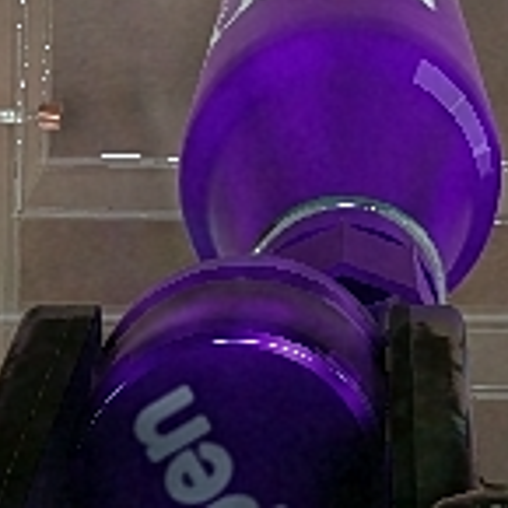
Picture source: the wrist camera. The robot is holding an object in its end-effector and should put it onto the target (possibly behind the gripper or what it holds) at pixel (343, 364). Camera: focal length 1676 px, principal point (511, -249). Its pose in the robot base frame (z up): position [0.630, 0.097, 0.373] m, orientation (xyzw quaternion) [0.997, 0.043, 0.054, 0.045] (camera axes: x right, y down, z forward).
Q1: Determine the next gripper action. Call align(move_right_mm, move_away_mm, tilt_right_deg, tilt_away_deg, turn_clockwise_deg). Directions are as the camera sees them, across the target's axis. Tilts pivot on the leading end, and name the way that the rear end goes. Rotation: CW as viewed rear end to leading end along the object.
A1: align(9.8, 10.7, 2, 5, 0)

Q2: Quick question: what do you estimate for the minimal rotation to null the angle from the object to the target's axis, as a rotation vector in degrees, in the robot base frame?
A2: [5, 2, 0]

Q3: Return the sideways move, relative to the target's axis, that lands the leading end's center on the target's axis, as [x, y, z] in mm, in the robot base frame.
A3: [10.2, -10.4, 0.0]

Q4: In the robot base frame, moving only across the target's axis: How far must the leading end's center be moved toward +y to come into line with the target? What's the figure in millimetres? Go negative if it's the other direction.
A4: -10

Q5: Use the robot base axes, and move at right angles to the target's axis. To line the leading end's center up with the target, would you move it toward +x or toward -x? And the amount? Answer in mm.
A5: +x, 10 mm
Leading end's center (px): (245, 408)
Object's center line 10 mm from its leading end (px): (235, 453)
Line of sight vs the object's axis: 22 degrees
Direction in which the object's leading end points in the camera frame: [-0.07, -0.01, 1.00]
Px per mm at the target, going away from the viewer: 8.4

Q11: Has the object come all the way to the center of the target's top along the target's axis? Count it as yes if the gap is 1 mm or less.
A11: No
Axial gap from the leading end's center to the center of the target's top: 32 mm
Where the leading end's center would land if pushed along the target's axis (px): (260, 273)
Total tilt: 5 degrees
